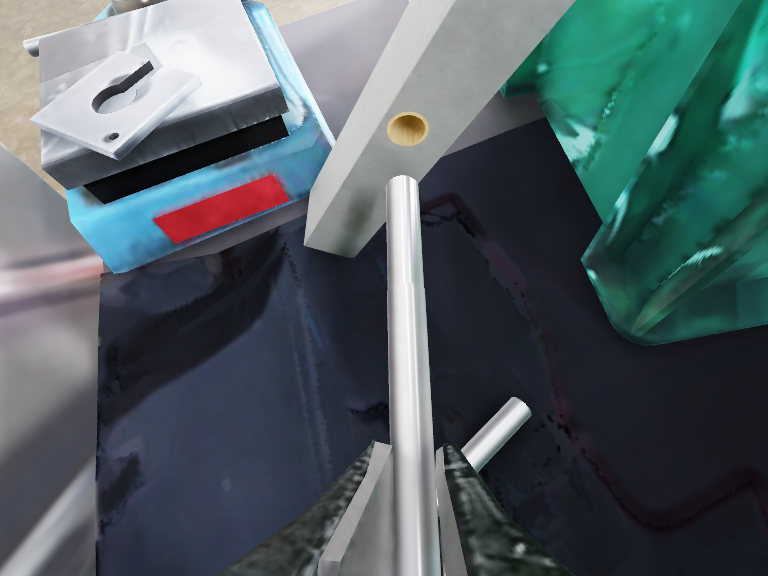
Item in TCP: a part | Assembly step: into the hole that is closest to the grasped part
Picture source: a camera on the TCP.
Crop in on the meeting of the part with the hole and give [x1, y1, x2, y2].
[320, 50, 550, 280]
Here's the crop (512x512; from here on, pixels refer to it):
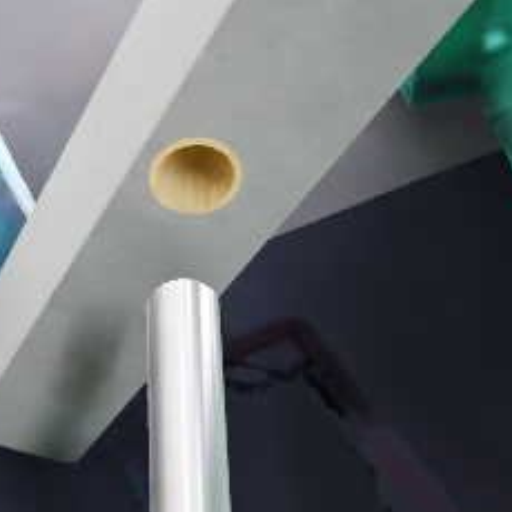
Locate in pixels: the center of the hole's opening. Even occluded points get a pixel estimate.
(195, 177)
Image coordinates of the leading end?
(182, 298)
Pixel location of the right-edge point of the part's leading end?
(218, 296)
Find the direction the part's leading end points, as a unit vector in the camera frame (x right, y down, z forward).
[-0.01, -0.93, 0.37]
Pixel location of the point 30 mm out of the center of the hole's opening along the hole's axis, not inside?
(200, 336)
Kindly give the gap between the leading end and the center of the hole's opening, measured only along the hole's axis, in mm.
21.8 mm
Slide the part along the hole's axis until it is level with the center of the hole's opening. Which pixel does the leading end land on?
(180, 187)
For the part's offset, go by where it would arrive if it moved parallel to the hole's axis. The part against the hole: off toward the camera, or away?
away
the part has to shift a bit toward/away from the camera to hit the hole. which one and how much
toward, 1.7 mm
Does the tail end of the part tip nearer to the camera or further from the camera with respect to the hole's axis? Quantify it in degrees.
Further, 6 deg
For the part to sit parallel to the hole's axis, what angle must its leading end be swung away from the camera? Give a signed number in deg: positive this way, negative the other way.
6
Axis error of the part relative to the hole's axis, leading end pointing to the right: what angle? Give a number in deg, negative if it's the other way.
-1
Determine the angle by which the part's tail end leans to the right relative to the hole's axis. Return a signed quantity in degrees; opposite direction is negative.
1
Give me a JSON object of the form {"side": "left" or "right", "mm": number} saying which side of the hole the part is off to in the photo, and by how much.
{"side": "left", "mm": 2.3}
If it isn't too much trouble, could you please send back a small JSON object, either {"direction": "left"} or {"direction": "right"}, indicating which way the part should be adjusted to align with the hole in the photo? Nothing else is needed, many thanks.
{"direction": "right"}
